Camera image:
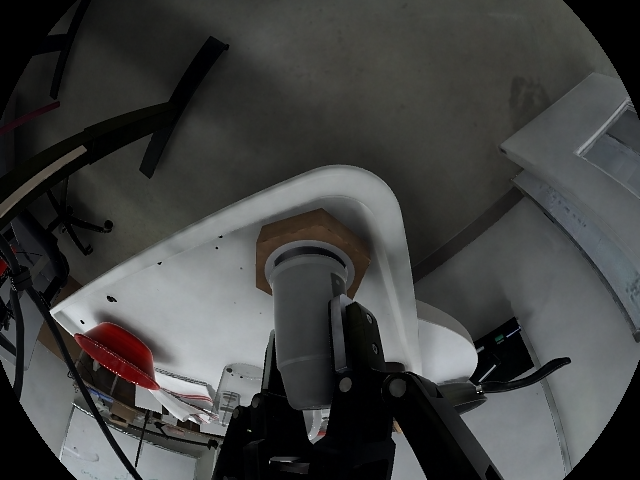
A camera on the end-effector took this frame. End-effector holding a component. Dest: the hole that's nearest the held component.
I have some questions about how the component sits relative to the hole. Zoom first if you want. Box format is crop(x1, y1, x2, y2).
crop(150, 190, 430, 470)
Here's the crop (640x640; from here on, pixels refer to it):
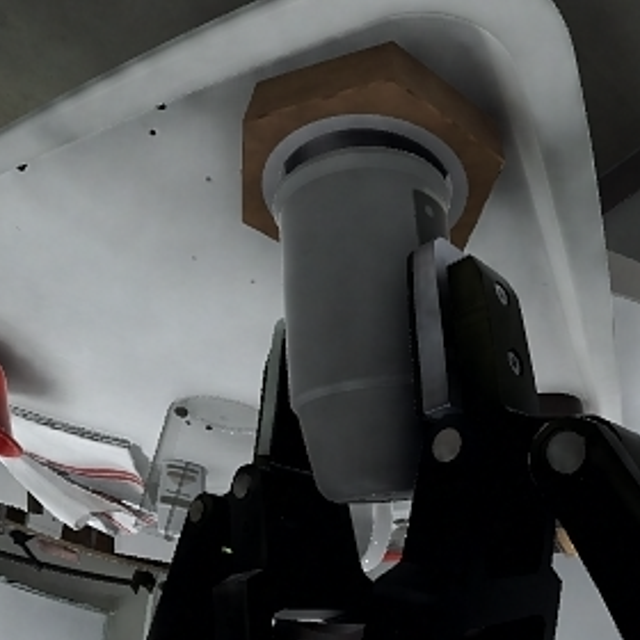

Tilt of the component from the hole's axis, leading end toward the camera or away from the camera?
Toward

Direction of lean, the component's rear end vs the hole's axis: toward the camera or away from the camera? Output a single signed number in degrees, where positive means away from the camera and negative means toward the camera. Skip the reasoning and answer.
6

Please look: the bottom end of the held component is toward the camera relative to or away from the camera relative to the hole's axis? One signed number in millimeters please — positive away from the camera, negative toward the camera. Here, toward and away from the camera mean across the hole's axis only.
-0.9

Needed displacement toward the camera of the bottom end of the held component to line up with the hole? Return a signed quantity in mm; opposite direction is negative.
-0.9

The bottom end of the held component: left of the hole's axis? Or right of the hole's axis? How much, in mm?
0.6 mm left

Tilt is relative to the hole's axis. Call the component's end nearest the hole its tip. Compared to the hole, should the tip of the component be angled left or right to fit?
Right.

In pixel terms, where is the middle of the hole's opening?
[364, 196]

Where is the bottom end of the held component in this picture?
[361, 204]

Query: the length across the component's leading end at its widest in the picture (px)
175

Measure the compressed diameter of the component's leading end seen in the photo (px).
105

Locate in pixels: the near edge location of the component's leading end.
[366, 144]

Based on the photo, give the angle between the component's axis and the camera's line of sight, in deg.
53

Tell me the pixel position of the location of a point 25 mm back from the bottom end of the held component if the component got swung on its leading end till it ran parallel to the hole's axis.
[356, 284]

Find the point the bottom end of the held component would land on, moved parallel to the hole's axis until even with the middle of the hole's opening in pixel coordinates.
[362, 194]
